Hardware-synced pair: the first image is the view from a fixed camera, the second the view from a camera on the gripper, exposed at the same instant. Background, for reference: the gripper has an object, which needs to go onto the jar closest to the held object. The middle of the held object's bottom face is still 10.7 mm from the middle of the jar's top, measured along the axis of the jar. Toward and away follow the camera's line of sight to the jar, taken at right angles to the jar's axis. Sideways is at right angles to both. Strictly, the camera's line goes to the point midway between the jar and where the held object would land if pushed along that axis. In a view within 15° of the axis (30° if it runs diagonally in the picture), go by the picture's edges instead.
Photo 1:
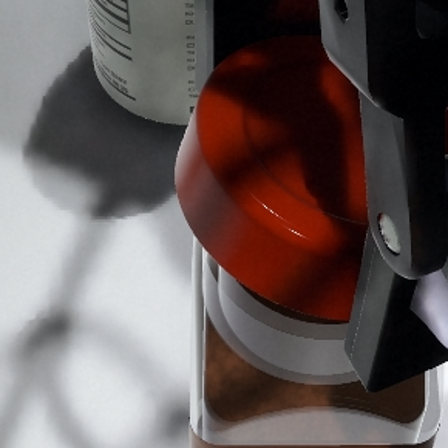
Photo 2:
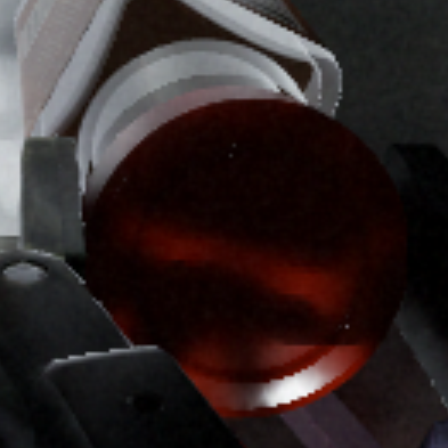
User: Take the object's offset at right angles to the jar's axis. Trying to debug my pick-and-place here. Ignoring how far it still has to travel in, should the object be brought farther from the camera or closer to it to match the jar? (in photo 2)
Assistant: Closer

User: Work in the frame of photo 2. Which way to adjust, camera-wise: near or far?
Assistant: Near.

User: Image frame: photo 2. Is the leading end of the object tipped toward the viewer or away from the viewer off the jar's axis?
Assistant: Away

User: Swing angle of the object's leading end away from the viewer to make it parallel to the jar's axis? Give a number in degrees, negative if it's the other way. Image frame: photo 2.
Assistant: -14

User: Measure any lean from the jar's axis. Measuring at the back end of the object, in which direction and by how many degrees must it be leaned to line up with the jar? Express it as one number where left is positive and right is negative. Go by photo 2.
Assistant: +6°

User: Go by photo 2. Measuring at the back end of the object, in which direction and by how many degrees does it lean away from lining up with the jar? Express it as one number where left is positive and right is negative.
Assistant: -6°

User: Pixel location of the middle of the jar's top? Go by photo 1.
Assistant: [326, 232]

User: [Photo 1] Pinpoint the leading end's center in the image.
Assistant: [322, 201]

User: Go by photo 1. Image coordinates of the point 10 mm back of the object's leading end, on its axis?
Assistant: [343, 156]

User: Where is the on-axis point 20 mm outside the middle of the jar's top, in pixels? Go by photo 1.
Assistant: [336, 155]

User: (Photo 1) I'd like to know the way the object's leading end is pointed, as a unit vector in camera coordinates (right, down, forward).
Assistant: [-0.35, 0.61, 0.71]

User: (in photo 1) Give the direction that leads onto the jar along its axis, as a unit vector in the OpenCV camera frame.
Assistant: [-0.12, 0.54, 0.83]

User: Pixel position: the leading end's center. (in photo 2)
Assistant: [227, 239]

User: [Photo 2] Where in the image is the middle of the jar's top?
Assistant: [210, 193]

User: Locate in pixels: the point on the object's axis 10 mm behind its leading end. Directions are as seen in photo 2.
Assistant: [242, 257]

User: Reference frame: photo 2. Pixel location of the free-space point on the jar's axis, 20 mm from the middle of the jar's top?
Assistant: [235, 260]

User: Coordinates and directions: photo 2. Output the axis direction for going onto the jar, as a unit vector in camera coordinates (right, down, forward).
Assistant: [-0.04, -0.44, 0.90]

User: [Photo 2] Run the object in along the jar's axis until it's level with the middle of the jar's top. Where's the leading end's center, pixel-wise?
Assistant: [214, 205]

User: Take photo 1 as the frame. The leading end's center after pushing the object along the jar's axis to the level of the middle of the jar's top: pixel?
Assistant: [317, 241]

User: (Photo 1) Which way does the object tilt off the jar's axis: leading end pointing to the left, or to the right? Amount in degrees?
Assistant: Left, 13°

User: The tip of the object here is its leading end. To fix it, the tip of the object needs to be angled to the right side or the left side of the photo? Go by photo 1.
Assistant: It needs to be angled to the right side.
